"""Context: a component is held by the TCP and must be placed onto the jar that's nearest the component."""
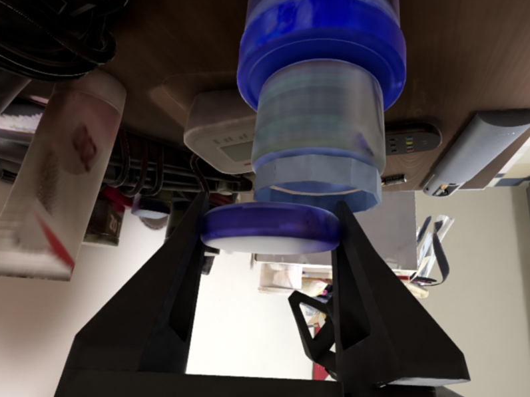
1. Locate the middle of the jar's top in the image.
(314,201)
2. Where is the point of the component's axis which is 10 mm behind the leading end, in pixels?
(271,239)
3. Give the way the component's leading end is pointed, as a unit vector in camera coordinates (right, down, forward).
[0.05, -0.96, 0.28]
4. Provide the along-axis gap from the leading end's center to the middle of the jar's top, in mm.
7 mm
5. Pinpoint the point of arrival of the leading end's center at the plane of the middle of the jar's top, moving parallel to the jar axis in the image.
(273,203)
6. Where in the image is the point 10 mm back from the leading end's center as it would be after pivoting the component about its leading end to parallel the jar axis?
(270,239)
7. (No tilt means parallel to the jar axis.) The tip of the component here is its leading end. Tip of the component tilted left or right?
Left
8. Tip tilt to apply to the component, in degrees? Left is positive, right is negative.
-2°
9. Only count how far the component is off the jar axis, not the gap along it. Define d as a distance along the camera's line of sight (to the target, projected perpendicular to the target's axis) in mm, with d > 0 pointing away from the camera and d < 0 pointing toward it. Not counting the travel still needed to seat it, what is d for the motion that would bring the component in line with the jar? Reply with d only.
-7
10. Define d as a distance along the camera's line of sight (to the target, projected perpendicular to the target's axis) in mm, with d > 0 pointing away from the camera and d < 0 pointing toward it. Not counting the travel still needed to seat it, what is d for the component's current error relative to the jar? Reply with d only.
7
